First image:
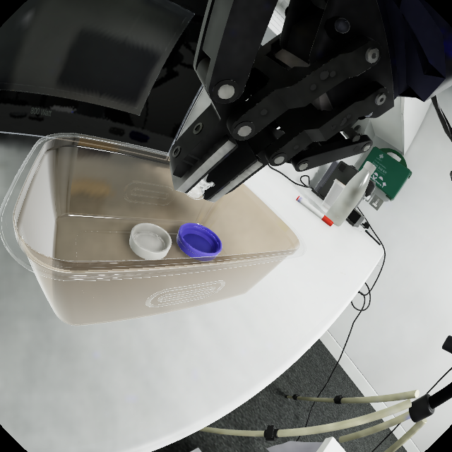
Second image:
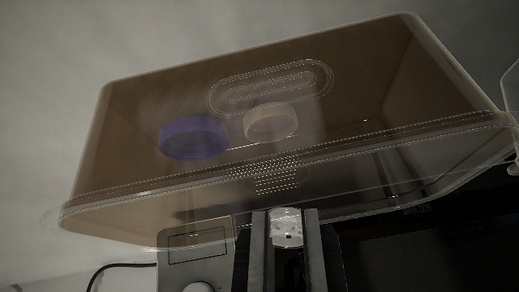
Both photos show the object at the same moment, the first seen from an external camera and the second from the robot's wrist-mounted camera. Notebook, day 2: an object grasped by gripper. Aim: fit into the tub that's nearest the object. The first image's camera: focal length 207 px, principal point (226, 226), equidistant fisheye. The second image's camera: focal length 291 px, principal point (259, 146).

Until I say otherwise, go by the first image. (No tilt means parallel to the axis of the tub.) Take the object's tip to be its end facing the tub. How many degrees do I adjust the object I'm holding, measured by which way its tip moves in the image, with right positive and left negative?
17°

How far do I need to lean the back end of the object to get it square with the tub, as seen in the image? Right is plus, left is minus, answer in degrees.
-17°

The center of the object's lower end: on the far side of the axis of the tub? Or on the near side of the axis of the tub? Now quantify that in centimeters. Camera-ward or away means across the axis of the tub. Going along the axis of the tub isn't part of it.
near side, 0.41 cm

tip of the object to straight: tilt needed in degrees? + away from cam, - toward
-4°

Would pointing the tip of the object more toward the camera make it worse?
No

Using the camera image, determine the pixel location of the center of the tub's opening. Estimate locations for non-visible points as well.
(183, 187)

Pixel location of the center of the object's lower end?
(188, 187)

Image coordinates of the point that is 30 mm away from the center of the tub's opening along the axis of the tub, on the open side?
(207, 140)

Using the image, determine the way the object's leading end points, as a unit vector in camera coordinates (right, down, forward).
[-0.70, 0.58, 0.41]

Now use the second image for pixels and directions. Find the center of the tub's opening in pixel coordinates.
(285, 210)

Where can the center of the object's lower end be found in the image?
(287, 214)

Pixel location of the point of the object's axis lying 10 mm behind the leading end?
(286, 237)

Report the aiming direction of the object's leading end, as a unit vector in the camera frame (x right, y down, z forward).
[0.08, -0.80, 0.60]

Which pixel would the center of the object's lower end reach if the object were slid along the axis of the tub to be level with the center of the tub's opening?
(285, 207)

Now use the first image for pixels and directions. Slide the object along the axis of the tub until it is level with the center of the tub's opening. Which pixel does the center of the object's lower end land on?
(186, 192)

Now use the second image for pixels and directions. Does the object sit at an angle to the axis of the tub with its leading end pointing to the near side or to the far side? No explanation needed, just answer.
far side

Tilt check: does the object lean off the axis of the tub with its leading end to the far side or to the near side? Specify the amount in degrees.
far side, 13 deg
